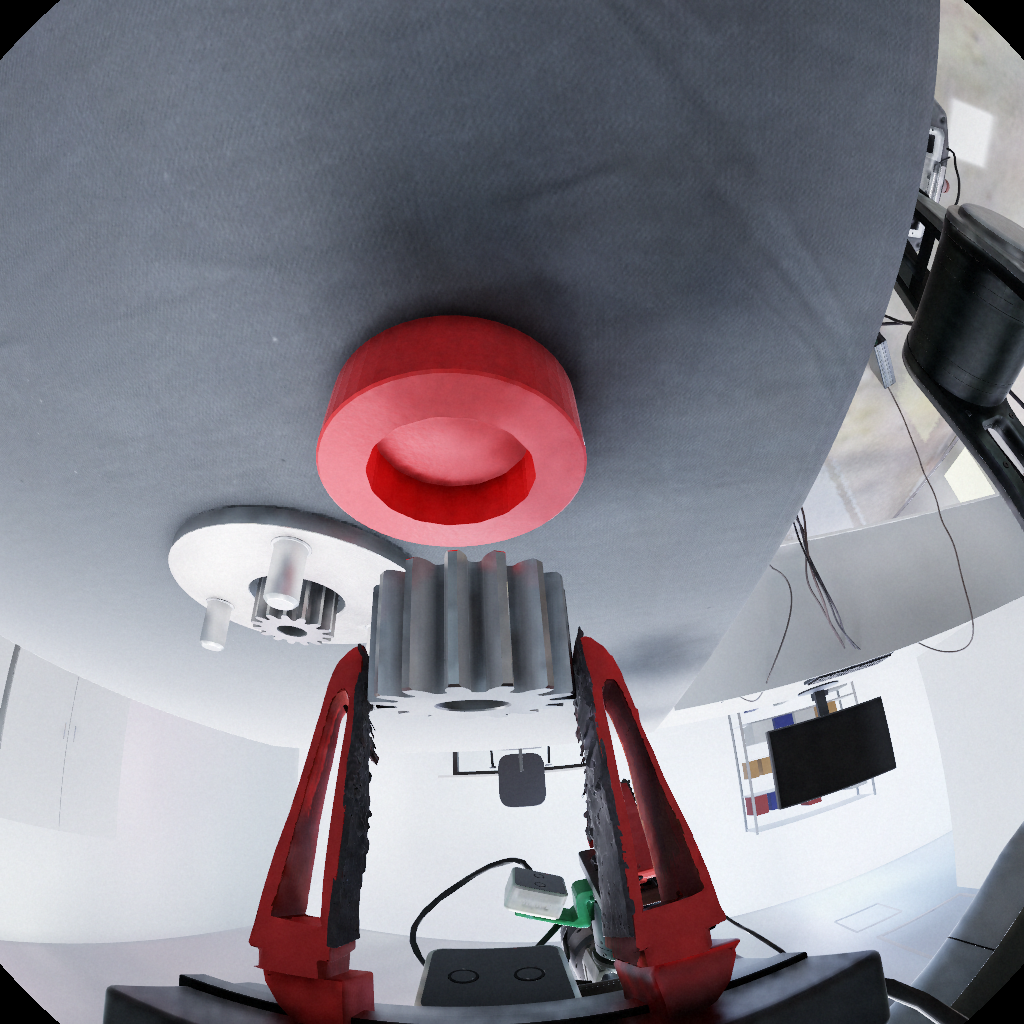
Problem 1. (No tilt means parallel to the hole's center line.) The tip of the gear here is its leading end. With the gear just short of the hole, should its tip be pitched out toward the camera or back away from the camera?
Back away from the camera
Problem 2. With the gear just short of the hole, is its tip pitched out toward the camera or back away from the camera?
Out toward the camera
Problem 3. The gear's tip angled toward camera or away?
toward
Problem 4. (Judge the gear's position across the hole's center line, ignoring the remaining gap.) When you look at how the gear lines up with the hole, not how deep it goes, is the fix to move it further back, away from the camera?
Yes
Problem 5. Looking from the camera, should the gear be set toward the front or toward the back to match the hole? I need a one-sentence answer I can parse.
It should be set toward the back.
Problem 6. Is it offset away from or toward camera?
Toward
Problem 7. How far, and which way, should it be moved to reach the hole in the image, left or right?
4.8 mm left
